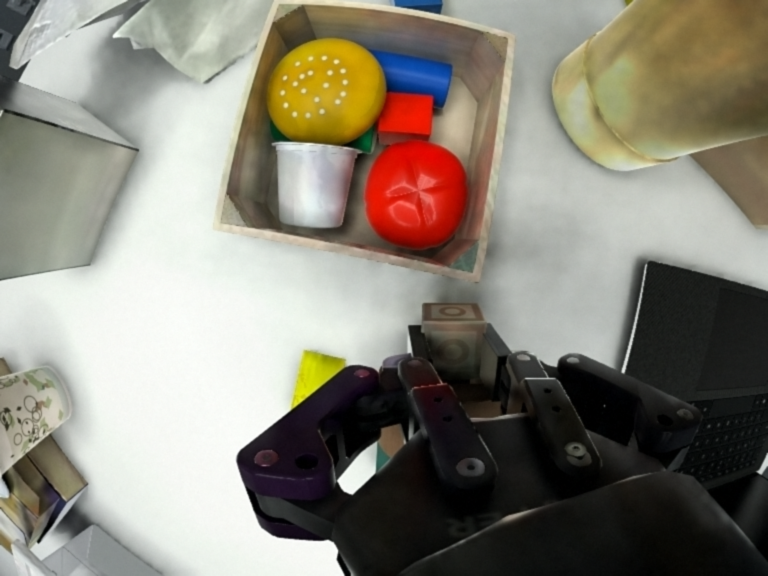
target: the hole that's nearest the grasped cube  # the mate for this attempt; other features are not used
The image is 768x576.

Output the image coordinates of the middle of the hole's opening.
[448, 371]
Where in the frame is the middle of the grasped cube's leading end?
[450, 366]
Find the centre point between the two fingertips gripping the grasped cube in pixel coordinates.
[448, 342]
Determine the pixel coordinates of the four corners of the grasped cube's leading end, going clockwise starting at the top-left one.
[421, 353], [475, 354], [482, 380], [420, 379]
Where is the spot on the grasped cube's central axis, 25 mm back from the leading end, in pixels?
[452, 319]
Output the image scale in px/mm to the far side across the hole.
0.7
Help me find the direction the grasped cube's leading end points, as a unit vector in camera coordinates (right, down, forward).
[0.02, 0.97, 0.25]
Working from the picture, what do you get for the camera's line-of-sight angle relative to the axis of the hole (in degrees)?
69°
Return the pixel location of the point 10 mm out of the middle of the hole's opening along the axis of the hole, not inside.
[449, 353]
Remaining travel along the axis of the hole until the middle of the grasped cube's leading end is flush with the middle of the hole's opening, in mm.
3 mm
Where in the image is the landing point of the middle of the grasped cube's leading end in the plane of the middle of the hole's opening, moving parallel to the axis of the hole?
[449, 372]
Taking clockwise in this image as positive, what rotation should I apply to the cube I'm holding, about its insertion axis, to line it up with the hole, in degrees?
-4°
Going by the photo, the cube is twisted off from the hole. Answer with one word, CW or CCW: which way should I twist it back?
CCW
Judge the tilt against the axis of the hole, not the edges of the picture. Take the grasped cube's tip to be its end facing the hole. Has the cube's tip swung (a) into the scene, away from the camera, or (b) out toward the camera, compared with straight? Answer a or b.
a
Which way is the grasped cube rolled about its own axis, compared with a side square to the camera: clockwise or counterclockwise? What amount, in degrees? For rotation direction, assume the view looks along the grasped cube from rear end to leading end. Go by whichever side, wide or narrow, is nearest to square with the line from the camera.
Counterclockwise, 4°
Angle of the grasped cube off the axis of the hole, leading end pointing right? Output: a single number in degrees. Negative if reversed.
1
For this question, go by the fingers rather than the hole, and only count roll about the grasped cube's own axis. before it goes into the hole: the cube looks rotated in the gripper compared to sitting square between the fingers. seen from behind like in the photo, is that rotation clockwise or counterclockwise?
clockwise
